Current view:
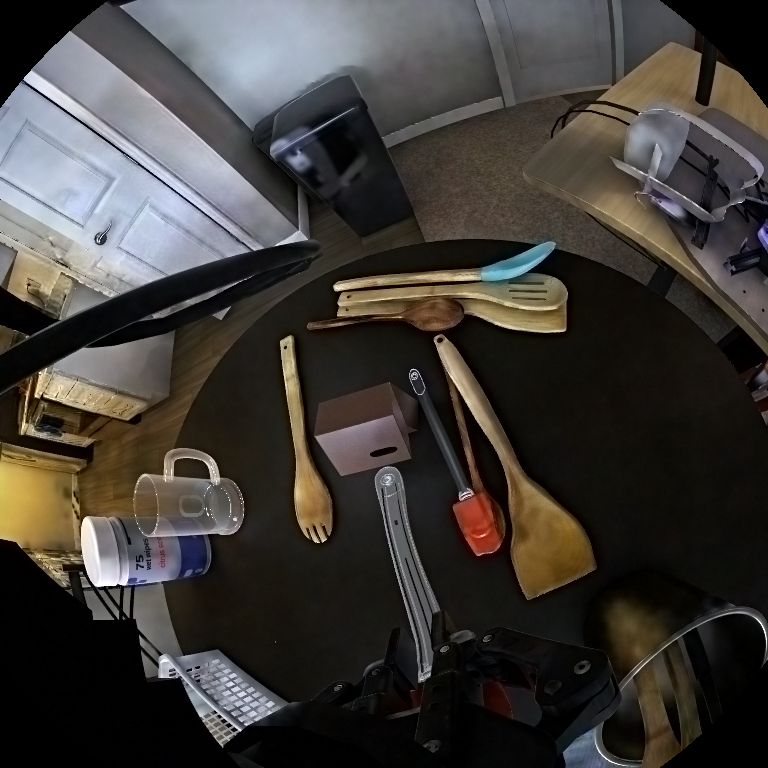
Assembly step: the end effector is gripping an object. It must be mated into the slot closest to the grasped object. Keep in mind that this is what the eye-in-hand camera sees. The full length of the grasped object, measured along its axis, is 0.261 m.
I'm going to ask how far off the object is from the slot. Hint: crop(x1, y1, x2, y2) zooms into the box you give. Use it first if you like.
crop(310, 440, 480, 610)
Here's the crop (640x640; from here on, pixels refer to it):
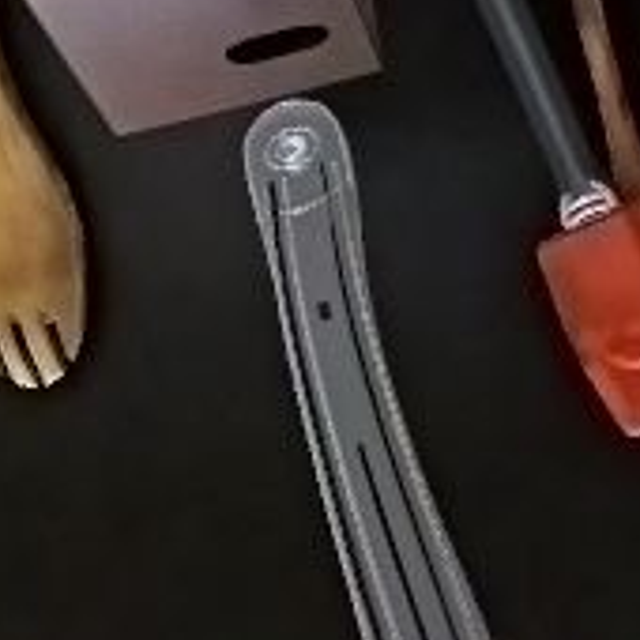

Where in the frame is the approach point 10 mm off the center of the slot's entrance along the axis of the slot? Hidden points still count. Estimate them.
(279, 75)

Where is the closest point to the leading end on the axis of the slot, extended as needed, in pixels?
(282, 108)

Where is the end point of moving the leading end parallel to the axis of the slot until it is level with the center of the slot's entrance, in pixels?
(278, 43)

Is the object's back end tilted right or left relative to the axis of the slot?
right

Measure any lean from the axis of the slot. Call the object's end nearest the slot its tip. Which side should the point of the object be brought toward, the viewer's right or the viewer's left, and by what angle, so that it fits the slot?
The viewer's right, 6°

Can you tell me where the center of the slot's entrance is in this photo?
(277, 44)

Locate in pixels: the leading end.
(283, 107)

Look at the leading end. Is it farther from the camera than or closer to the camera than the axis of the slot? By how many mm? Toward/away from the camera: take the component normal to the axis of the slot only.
0 mm

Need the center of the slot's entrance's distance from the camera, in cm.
29.5 cm

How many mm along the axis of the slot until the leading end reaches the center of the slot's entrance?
20 mm

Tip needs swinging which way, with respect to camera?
Toward the camera.

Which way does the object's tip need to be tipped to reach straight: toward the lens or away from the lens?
Toward the lens, by 8°.

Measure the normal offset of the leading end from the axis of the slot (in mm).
0
